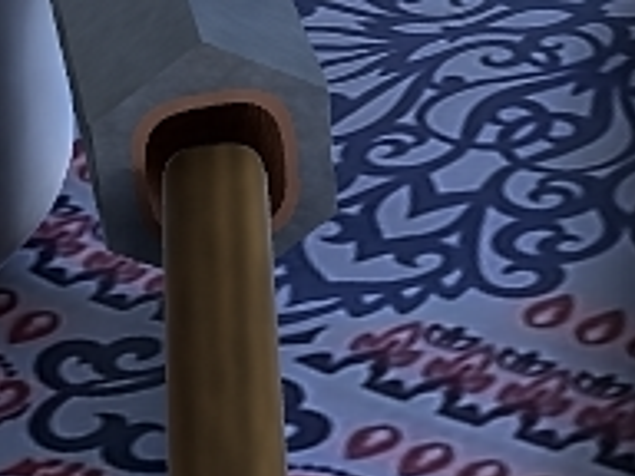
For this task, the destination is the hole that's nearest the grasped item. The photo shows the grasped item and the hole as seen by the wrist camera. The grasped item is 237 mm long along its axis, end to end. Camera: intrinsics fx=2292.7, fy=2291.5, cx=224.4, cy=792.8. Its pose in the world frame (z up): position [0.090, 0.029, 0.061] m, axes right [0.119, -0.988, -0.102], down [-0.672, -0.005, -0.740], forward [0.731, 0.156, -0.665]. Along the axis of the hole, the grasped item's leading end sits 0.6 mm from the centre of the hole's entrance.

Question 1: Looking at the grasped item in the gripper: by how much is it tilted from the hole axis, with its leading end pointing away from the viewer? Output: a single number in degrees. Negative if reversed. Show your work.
Leading end at [215, 183]
20 mm back along its center line: [223, 367]
If it were straight, that would be at [261, 329]
The difference has a component of 27.2 px away from the viewer
At about 13.97 px/mm, that's 27.2 / 13.97 = 1.9 mm
Its rear end leans asin(1.9 / 20) = 5° that way, so its leading end points toward the viewer
=> -5

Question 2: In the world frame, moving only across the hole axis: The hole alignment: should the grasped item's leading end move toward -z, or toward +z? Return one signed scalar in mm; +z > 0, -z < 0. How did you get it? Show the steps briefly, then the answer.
Move to the right ≈ 0.3 mm, along [0.26, -0.95, 0.18]
Move away from the viewer ≈ -0.5 mm, along [0.05, -0.17, -0.98]
z: 0.3 × 0.18 + -0.5 × -0.98 = 0.5 mm
=> 0.5

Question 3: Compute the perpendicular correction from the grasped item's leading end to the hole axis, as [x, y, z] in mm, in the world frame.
[0.1, -0.2, 0.5]

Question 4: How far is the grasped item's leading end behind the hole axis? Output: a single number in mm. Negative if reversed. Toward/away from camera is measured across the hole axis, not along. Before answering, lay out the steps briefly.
Leading end at [215, 183], hole at [216, 171]
Gap along the axis ≈ 0.6 mm
Pushed straight in, it lands at [214, 179]
Its miss has a component of 6.6 px away from the viewer
Scale that way ≈ 13.43 px/mm
Offset = 6.6 / 13.43 = 0.5 mm
=> 0.5

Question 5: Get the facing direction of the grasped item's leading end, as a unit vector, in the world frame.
[0.98, 0.13, 0.12]

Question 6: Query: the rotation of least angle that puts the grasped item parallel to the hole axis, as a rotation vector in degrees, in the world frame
[-2, 7, 7]
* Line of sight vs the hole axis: 27°
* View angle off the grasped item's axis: 34°
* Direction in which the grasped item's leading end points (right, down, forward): [-0.03, -0.75, 0.66]
